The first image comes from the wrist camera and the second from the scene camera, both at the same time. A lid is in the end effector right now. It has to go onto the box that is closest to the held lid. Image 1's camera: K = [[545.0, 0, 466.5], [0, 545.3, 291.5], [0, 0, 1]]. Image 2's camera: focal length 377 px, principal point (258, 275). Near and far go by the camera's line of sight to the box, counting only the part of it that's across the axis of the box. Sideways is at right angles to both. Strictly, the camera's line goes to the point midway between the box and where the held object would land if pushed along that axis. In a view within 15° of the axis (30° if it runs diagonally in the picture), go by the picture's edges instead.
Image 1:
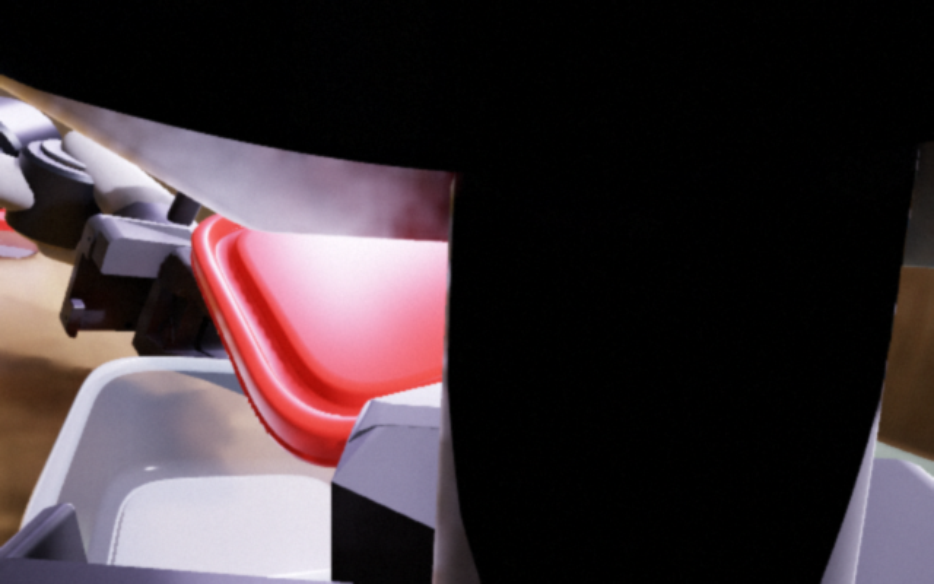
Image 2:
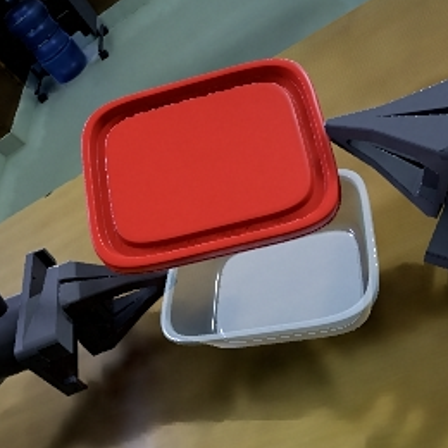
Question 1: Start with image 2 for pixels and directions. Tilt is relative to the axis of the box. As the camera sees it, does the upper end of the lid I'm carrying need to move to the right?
No
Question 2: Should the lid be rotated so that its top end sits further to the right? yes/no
no
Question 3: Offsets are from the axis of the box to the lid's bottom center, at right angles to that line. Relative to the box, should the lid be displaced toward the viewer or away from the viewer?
Toward the viewer
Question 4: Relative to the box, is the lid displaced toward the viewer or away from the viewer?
Away from the viewer
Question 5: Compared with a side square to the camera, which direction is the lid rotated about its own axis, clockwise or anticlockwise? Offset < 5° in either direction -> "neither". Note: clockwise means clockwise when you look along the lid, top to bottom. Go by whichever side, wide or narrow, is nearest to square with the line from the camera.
clockwise
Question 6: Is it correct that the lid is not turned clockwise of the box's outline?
Yes
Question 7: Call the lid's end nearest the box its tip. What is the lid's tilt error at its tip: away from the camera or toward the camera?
The tip is off by 25° away from the camera.
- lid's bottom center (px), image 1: (385, 284)
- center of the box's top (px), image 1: (272, 432)
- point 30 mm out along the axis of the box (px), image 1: (288, 347)
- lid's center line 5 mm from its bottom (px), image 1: (385, 273)
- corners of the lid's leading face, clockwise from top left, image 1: (175, 233), (425, 192), (654, 349), (292, 505)
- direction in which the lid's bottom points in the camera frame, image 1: [-0.06, 0.85, 0.52]
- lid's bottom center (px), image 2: (204, 166)
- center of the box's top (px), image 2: (258, 252)
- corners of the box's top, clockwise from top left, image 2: (179, 211), (363, 157), (385, 318), (151, 348)
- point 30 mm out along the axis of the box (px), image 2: (237, 226)
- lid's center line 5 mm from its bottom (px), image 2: (202, 162)
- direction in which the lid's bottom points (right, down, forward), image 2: [0.13, 0.22, 0.97]
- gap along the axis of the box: 53 mm
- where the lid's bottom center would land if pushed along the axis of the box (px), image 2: (243, 217)
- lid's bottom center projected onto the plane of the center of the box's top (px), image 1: (358, 417)
